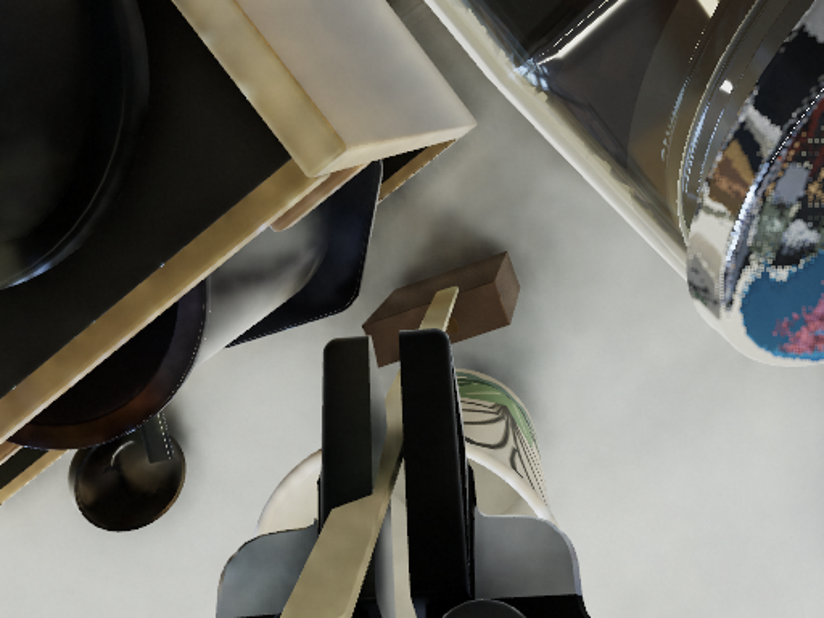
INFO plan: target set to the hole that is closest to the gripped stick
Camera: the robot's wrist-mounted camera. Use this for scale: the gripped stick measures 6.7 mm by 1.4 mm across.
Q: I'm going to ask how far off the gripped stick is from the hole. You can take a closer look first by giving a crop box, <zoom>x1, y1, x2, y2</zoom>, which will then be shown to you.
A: <zoom>350, 190, 520, 360</zoom>
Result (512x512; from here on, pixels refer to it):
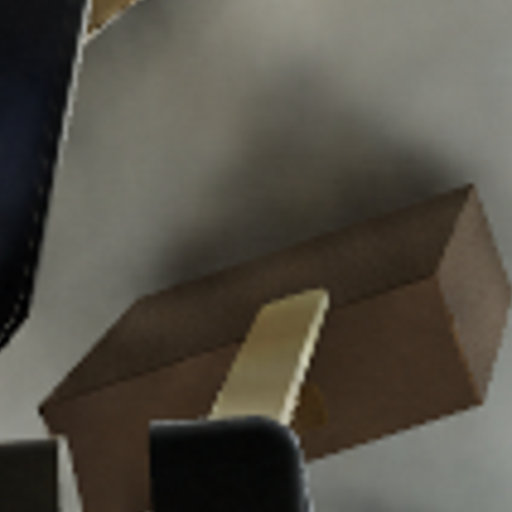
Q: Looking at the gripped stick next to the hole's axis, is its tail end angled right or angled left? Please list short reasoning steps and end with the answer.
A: Leading end at [295, 302]
50 mm back along its center line: [261, 387]
If it were straight, that would be at [221, 417]
The difference has a component of 39.5 px right
At about 12.03 px/mm, that's 39.5 / 12.03 = 3.3 mm
Its tail end leans asin(3.3 / 50) = 4° that way, so its leading end points left
So: Right
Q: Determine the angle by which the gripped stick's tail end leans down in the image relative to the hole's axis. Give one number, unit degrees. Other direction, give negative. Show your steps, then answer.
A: Leading end at [295, 302]
50 mm back along its center line: [261, 387]
If it were straight, that would be at [221, 417]
The difference has a component of 31.2 px up in the image
At about 11.83 px/mm, that's 31.2 / 11.83 = 2.6 mm
Its tail end leans asin(2.6 / 50) = 3° that way, so its leading end points down in the image
So: -3
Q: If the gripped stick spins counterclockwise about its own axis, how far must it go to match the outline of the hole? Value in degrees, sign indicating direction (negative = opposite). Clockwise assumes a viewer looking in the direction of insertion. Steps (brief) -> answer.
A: Across its leading end, its midline runs from [264, 311] to [327, 293]
Matched to the hole, that would run from [264, 313] to [326, 291]
So it's rolled about 3° clockwise
So: +3
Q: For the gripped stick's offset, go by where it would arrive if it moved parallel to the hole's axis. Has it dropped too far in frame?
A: No
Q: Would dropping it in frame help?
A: Yes
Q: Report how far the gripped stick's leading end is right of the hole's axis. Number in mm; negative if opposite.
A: +2.3
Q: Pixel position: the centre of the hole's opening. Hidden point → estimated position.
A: [275, 418]
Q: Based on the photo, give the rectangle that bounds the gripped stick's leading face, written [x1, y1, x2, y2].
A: [262, 286, 329, 318]
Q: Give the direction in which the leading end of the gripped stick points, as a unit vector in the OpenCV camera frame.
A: [0.09, -0.16, 0.98]
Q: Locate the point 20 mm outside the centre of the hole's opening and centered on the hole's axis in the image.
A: [248, 467]
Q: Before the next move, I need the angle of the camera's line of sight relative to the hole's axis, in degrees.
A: 15°
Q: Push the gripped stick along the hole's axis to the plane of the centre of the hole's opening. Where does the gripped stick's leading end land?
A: [299, 296]
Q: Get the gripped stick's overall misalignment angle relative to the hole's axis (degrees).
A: 5°
